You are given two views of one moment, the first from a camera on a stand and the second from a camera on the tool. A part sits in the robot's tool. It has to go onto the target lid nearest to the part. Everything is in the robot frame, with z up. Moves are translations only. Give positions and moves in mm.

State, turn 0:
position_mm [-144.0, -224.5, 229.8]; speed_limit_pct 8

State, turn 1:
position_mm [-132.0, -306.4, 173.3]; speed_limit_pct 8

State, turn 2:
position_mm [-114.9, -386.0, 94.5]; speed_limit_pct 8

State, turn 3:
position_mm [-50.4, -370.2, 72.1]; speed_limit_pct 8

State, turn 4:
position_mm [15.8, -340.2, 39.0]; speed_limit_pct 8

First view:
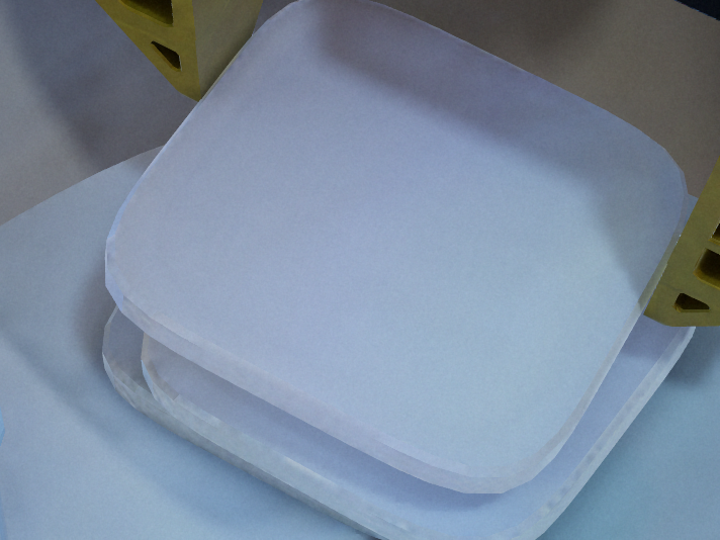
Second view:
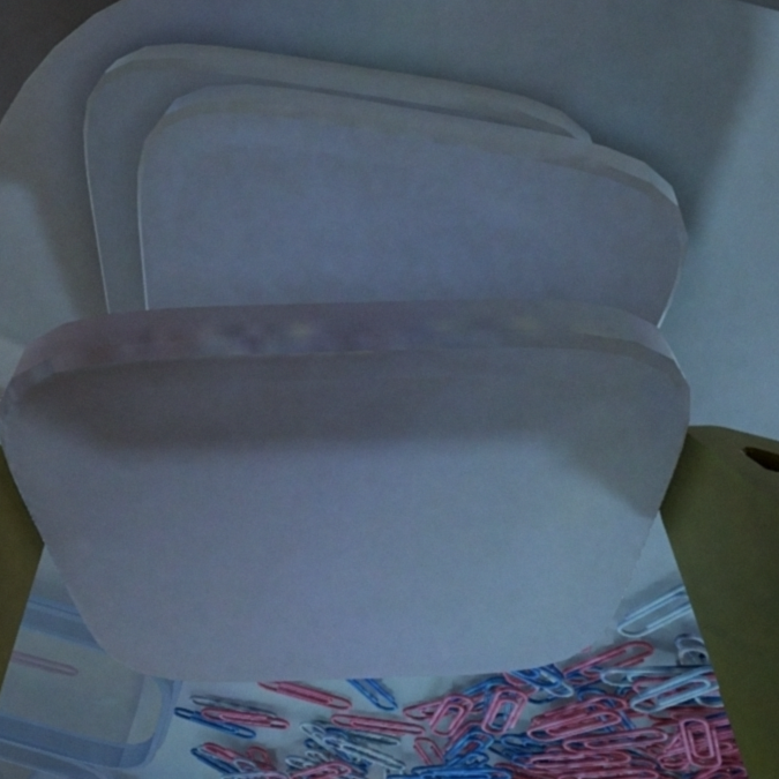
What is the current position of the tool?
[15.8, -340.2, 39.0]
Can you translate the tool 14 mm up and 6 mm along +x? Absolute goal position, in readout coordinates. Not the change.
[21.8, -340.2, 53.0]
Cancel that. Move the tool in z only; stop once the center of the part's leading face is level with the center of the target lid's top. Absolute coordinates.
[15.8, -340.2, 13.9]
